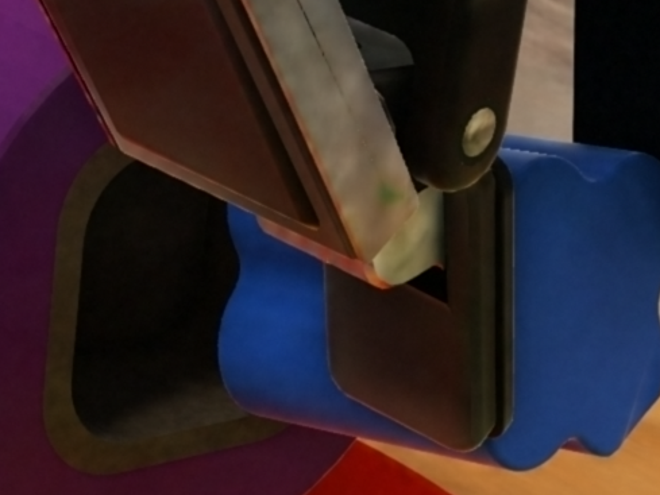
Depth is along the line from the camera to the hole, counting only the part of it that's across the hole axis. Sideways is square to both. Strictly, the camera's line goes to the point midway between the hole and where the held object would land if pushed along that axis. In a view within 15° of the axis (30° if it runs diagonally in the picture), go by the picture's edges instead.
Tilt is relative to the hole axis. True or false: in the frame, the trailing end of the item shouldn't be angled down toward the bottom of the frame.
False
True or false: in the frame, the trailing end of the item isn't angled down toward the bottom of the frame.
True
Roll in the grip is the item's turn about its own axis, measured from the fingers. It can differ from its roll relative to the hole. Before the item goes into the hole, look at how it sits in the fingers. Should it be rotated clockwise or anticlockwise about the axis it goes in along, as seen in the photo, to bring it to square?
It should be rotated anticlockwise.
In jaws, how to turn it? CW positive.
-26°
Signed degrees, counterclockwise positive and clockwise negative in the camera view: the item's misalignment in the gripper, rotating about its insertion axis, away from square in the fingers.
-26°
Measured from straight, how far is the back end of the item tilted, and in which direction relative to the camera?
3°, away from the camera
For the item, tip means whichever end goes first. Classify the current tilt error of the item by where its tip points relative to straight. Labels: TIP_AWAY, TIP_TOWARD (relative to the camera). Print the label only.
TIP_TOWARD
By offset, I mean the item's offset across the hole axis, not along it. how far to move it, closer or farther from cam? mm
closer, 9.1 mm
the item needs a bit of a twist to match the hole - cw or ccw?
ccw
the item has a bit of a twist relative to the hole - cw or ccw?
cw
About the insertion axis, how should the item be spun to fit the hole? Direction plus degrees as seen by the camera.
CCW 8°
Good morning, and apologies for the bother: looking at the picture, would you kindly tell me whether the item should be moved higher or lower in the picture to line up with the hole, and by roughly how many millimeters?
Lower, by 9.3 mm
